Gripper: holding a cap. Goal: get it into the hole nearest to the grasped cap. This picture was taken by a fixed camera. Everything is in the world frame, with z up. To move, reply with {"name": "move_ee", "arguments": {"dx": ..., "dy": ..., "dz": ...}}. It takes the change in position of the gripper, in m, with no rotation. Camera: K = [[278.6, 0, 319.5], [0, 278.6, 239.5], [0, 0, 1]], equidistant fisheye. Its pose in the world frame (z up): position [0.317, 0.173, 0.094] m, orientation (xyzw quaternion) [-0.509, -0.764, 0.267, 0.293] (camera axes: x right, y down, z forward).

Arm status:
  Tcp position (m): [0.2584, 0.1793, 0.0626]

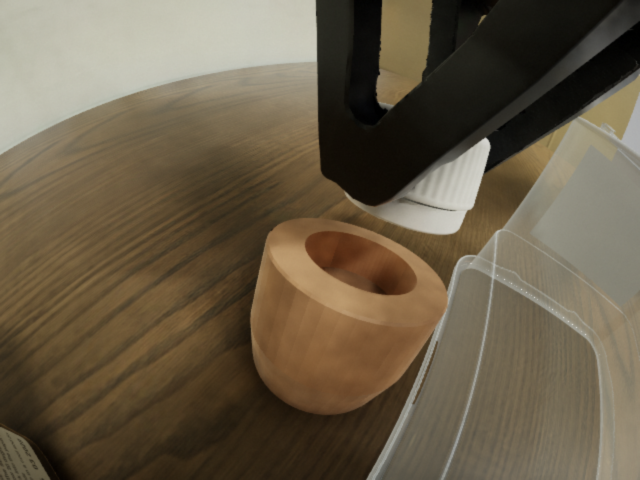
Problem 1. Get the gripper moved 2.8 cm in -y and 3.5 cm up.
{"name": "move_ee", "arguments": {"dx": 0.0000, "dy": -0.0280, "dz": 0.0350}}
